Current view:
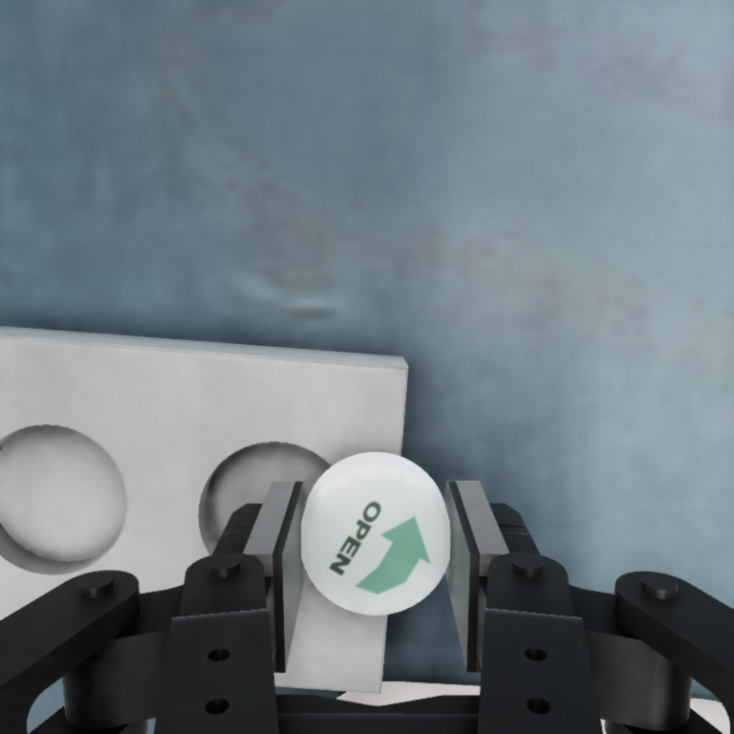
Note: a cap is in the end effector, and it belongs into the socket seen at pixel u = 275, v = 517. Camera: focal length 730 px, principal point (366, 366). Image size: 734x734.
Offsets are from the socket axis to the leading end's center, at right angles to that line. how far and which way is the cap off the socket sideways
23 mm right
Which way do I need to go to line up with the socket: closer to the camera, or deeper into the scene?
Deeper into the scene.
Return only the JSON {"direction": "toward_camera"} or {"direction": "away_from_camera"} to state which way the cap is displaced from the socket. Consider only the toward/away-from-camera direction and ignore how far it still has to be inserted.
{"direction": "toward_camera"}
